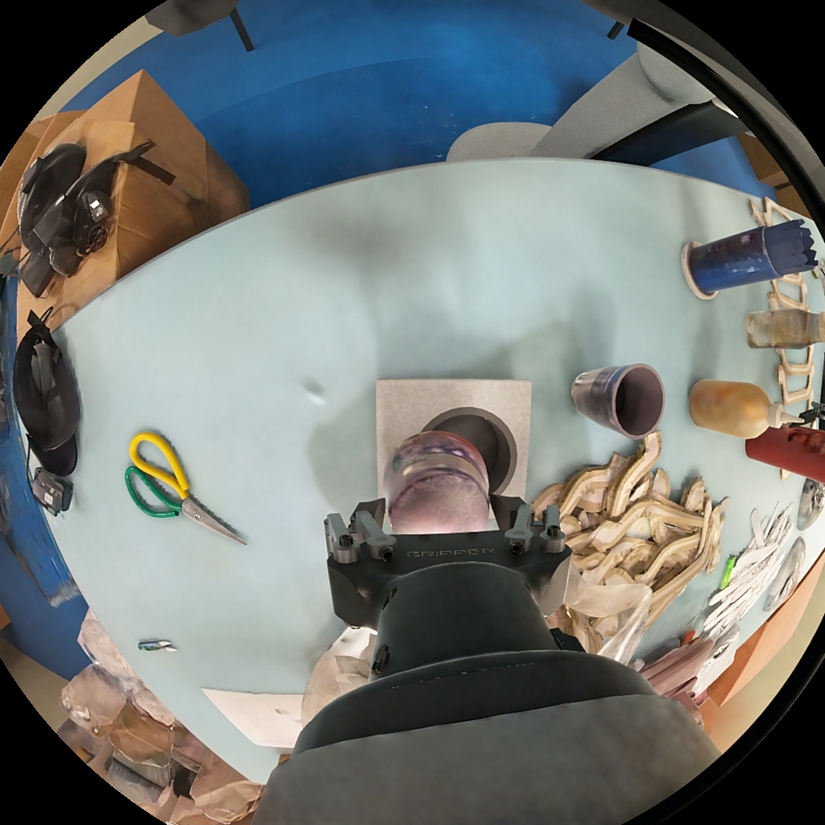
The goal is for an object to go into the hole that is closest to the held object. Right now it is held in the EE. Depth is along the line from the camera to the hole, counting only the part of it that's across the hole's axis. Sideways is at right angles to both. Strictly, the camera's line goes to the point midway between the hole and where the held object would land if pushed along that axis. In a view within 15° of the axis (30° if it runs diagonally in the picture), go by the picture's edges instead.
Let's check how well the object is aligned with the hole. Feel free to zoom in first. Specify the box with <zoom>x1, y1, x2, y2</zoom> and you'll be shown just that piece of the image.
<zoom>270, 270, 580, 580</zoom>
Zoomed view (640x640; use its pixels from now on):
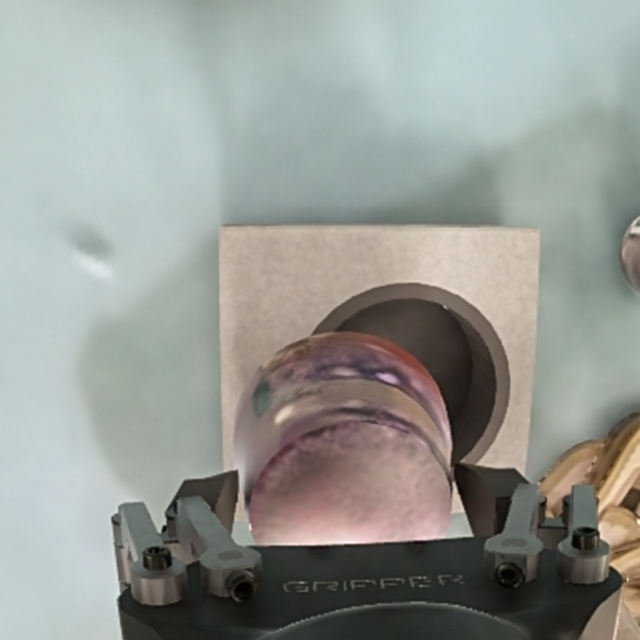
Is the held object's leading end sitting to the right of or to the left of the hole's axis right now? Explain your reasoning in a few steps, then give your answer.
Leading end at (340,436), hole at (404,395)
Gap along the axis ≈ 35.0 mm
Pushed straight in, it lands at (331,409)
Its miss has a component of 71.0 px to the left
Scale that way ≈ 2.32 px/mm
Offset = 71.0 / 2.32 = 30.6 mm
=> left
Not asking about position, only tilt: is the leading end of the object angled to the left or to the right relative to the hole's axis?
right
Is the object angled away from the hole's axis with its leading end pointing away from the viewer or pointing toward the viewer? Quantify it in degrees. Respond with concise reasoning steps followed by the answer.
Leading end at (340,436)
50 mm back along its center line: (349,498)
If it were straight, that would be at (357,487)
The difference has a component of 6.0 px away from the viewer
At about 2.87 px/mm, that's 6.0 / 2.87 = 2.1 mm
Its tail end leans asin(2.1 / 50) = 2° that way, so its leading end points toward the viewer
=> toward, 2 deg
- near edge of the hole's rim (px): (360,309)
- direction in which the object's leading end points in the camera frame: [0.01, -0.20, 0.98]
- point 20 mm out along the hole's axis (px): (413,408)
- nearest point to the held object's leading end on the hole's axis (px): (422,419)
